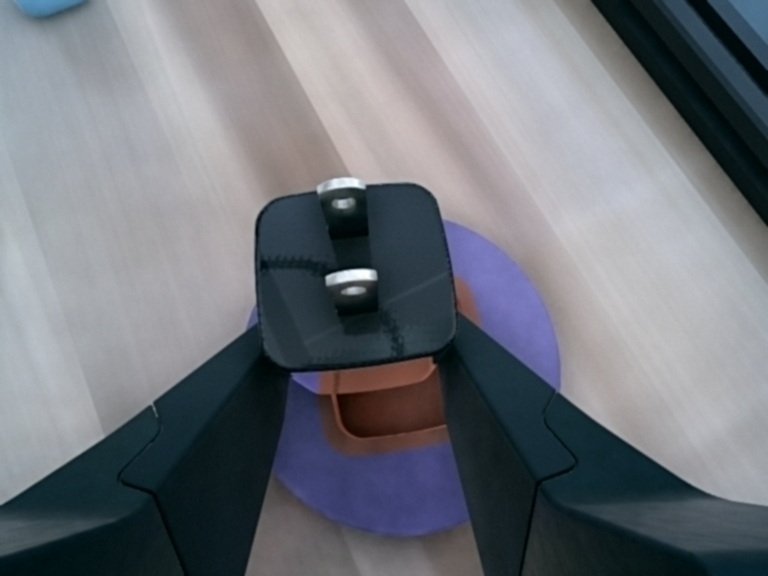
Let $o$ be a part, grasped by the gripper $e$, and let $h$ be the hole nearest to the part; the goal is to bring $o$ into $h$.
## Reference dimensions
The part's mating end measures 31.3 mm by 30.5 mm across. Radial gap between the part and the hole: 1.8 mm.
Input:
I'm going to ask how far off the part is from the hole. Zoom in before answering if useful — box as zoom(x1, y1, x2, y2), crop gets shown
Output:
zoom(190, 130, 590, 530)
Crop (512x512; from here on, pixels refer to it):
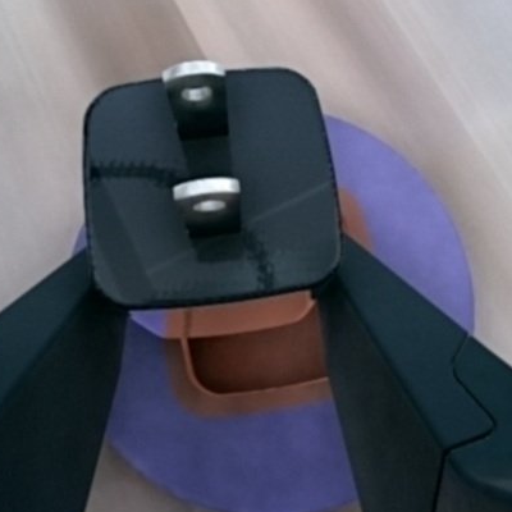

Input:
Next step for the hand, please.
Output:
Twist the part 2 deg counterclockwise, as seen from its back end. Move the part 9 mm right and 7 mm down in the image. Then slide it straight in.

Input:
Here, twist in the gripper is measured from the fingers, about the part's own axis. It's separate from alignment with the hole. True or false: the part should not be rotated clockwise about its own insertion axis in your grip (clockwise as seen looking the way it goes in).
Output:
False
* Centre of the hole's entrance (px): (269, 293)
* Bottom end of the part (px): (222, 249)
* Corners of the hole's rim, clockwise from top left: (164, 220), (342, 192), (381, 371), (189, 404)
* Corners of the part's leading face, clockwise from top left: (130, 180), (295, 161), (320, 323), (141, 344)
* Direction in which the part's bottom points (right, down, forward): [0.00, 0.29, 0.96]
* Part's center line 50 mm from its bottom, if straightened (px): (203, 153)
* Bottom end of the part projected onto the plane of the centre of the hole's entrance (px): (223, 254)
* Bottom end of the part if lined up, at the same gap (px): (270, 290)
